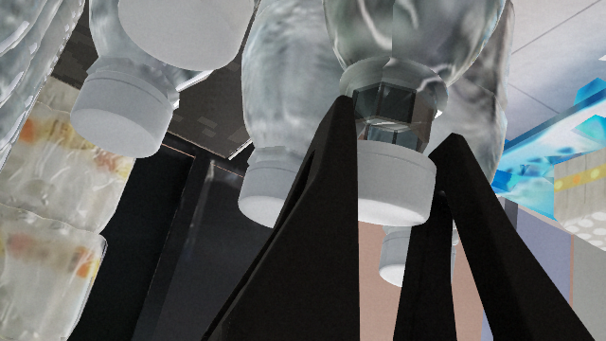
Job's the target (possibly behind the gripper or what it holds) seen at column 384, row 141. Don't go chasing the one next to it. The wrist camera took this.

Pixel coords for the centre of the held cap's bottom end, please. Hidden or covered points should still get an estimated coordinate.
[380, 159]
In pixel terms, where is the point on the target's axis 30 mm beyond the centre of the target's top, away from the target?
[364, 245]
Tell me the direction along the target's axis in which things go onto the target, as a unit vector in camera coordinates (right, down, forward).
[0.22, -0.86, 0.46]
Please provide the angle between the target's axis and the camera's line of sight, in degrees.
59°
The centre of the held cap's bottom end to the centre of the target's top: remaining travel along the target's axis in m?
0.0066 m
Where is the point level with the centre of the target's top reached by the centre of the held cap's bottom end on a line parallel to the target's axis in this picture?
[384, 138]
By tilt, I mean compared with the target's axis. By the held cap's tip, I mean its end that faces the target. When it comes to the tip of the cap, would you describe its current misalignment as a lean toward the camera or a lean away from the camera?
Toward
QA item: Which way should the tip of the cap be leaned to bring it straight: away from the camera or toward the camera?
The tip should be leaned 12° away from the camera.
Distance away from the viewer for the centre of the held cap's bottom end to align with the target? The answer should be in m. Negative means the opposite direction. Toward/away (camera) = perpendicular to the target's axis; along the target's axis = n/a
0.0016
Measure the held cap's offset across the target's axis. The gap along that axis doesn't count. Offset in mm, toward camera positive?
1.6 mm
